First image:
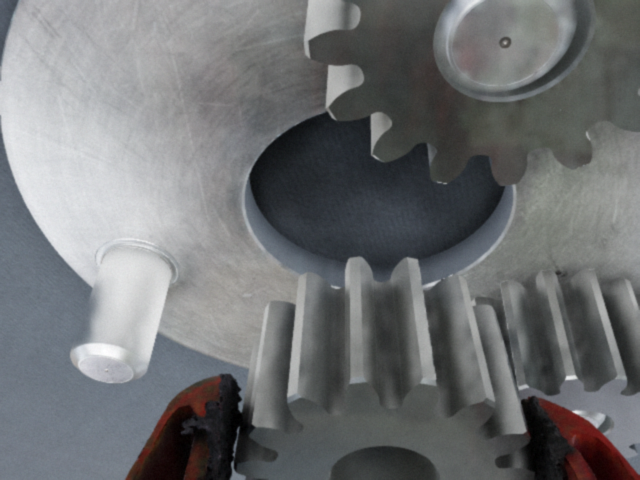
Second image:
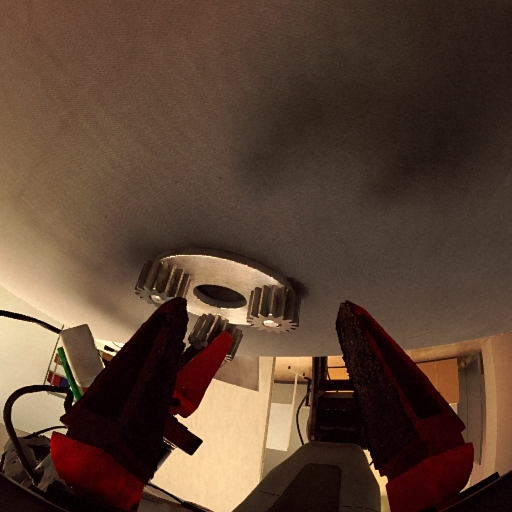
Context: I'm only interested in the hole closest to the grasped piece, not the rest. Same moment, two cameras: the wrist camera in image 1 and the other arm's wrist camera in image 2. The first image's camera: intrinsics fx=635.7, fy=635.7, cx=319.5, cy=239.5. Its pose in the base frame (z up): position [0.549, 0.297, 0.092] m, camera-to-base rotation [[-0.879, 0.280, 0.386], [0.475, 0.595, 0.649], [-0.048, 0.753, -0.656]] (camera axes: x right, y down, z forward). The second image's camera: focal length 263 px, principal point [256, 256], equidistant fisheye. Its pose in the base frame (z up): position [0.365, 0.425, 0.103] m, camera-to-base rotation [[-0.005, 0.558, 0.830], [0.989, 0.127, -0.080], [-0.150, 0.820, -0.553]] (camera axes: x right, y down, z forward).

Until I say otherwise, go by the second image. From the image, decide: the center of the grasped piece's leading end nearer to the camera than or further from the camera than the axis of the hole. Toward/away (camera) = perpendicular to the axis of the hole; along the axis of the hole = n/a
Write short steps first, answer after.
The second image: leading end at [221, 326], hole at [219, 297]
The first image: leading end at [376, 351], hole at [376, 213]
Let g be the gap along the axis, d the offset away from the second image's camera, and s the offset to the right in the second image
s ≈ 7.2 mm
In the second image it looks 24.5 mm out along the axis: 0.92 g + 0.39 d - 0.01 s = 24.5
In the first image it looks -0.3 mm across the axis (right is positive): -0.98 d + 0.22 s = -0.3
Solving: g = 25.9 mm, d = 1.9 mm
Answer: Further

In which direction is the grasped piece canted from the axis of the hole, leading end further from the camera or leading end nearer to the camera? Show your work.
If it were straight, the grasped piece would be seen about 73° from end-on
It's seen about 69° from end-on
Its back end leans 73 - 69 = 4° nearer to the camera, so its leading end points further from the camera
Answer: Further

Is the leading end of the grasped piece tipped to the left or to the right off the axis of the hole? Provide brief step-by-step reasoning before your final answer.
Leading end at [221, 326]
10 mm back along its center line: [216, 335]
If it were straight, that would be at [219, 336]
The difference has a component of 2.5 px to the left
At about 1.14 px/mm, that's 2.5 / 1.14 = 2.2 mm
Its back end leans asin(2.2 / 10) = 13° that way, so its leading end points to the right
Answer: Right
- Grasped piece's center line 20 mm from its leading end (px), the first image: [381, 449]
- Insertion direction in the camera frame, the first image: [0.05, -0.75, 0.66]
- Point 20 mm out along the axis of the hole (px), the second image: [214, 317]
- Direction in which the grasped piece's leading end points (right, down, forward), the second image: [0.34, -0.71, 0.62]
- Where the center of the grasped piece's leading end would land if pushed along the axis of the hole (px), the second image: [226, 300]
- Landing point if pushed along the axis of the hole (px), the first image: [375, 239]
